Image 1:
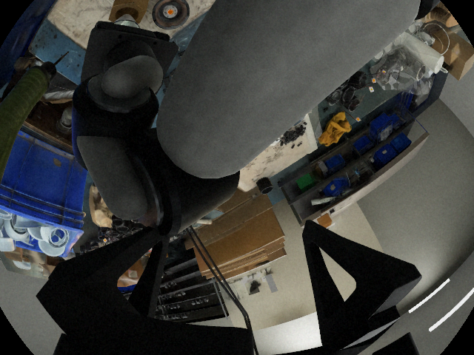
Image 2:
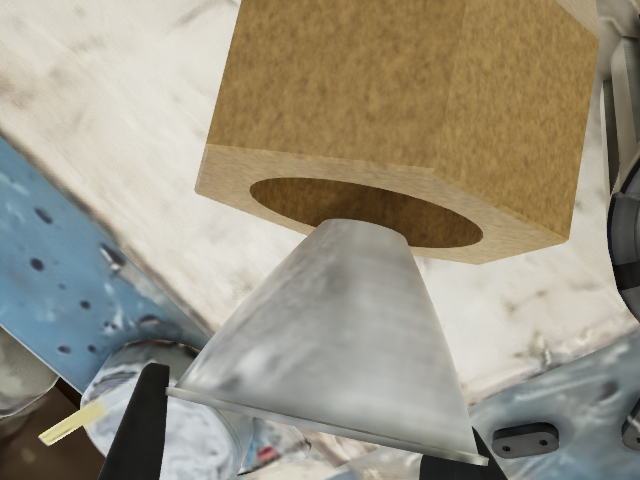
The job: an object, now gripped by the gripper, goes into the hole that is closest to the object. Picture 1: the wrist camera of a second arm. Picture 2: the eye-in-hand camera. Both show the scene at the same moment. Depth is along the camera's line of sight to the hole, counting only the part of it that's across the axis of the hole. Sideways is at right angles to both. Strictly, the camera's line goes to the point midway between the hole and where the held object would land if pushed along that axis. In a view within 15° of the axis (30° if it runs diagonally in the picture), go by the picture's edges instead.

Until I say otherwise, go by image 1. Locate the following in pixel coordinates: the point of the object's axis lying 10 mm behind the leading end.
(125, 21)
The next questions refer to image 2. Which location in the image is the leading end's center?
(363, 232)
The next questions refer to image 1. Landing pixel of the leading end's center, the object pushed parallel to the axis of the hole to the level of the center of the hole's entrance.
(126, 16)
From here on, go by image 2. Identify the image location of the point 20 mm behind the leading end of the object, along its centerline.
(337, 356)
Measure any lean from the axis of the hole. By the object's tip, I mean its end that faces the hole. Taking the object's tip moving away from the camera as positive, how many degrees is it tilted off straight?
2°
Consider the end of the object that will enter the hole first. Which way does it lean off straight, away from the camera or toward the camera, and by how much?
Away from the camera, 2°
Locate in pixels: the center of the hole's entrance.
(364, 216)
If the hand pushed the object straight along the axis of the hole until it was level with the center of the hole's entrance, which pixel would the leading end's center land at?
(366, 219)
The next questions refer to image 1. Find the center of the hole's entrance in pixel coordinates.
(126, 15)
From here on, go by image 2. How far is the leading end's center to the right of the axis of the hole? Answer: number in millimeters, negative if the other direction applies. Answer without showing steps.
0.4
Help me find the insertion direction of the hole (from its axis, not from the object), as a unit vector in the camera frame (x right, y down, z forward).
[0.21, -0.96, 0.18]
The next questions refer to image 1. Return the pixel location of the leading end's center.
(126, 16)
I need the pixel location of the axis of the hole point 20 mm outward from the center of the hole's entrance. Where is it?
(124, 24)
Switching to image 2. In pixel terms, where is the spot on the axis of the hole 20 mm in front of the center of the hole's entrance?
(338, 341)
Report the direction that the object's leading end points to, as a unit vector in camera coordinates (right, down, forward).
[0.21, -0.95, 0.21]
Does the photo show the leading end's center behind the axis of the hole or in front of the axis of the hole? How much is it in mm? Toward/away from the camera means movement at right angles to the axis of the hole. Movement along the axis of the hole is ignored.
1.6 mm behind
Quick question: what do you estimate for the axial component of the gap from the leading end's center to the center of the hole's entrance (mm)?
2.2
